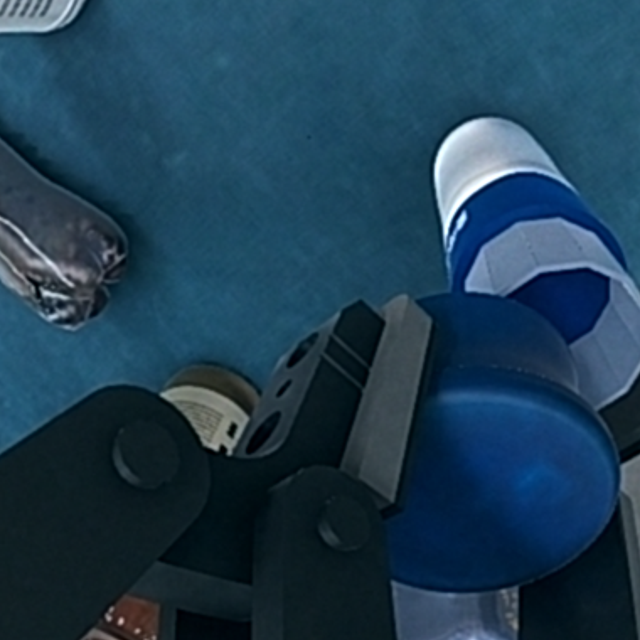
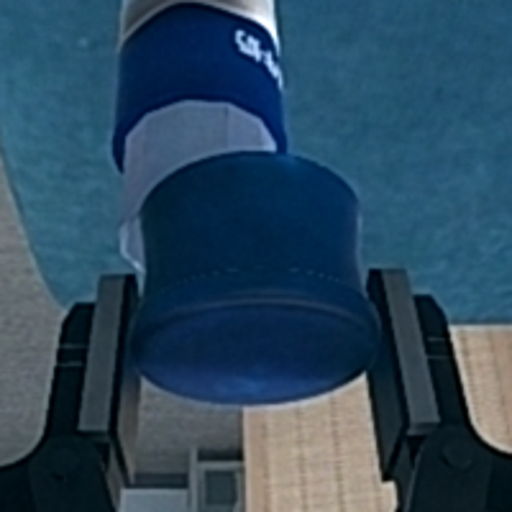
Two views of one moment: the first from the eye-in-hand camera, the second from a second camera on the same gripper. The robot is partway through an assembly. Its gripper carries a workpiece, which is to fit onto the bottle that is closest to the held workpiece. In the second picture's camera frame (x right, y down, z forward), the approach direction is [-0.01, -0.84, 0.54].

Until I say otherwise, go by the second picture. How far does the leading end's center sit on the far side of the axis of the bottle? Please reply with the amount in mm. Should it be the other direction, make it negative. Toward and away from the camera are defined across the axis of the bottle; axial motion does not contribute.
-20
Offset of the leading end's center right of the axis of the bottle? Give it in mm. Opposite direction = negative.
11
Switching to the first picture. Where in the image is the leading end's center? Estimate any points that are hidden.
(461, 395)
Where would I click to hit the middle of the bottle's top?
(565, 347)
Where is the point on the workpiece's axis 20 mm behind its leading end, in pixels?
(467, 461)
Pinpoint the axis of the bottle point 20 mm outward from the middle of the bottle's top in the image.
(588, 400)
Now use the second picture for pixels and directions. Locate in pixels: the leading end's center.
(250, 222)
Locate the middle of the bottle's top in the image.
(200, 243)
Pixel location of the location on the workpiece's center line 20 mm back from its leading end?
(253, 305)
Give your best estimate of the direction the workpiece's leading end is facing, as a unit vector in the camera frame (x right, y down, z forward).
[0.00, -0.84, 0.55]
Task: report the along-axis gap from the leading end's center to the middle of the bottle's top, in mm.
9
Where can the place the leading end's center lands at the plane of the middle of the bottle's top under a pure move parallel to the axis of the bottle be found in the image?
(248, 190)
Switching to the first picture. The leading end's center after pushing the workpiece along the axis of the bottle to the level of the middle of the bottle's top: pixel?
(459, 372)
